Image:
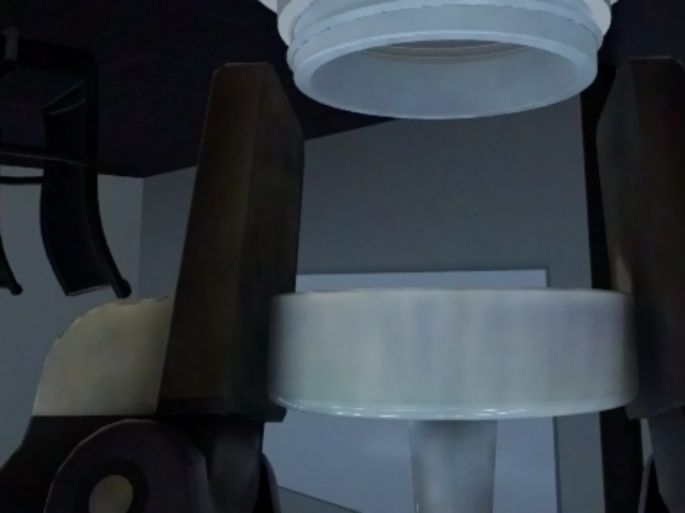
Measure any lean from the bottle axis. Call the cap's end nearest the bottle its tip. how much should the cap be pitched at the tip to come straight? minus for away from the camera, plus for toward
+5°
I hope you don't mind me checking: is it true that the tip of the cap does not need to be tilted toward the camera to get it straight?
No
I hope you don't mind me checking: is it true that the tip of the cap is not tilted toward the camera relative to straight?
Yes
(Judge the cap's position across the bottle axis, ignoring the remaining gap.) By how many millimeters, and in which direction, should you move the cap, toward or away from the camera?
4 mm toward the camera
